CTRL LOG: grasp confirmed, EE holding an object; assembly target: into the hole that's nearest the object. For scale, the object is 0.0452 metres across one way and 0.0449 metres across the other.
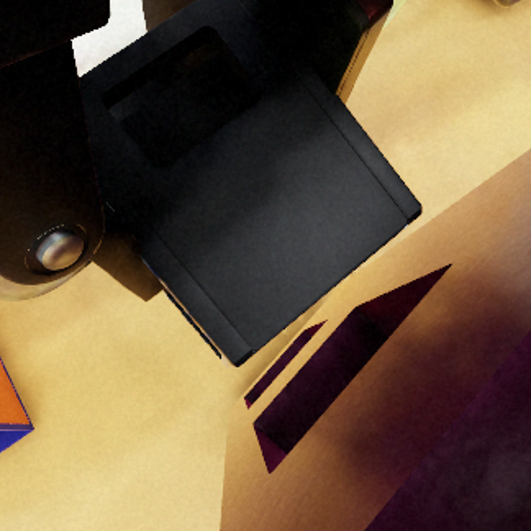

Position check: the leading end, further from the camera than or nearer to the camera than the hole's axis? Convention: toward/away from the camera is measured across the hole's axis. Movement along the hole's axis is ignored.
Further
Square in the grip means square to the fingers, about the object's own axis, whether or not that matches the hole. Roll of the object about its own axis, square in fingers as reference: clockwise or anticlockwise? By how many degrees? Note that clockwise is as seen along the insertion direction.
1° anticlockwise
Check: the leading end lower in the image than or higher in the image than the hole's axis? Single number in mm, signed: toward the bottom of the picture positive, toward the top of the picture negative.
-6
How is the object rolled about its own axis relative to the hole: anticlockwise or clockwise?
Anticlockwise
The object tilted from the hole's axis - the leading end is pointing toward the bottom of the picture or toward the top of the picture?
Down
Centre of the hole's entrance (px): (325, 364)
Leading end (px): (304, 309)
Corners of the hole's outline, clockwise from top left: (354, 306), (454, 261), (269, 475), (252, 423)
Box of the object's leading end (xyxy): [229, 209, 428, 370]
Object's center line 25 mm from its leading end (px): (236, 225)
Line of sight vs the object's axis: 89°
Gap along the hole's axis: 12 mm
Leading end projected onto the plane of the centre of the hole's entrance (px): (340, 343)
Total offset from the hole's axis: 8 mm
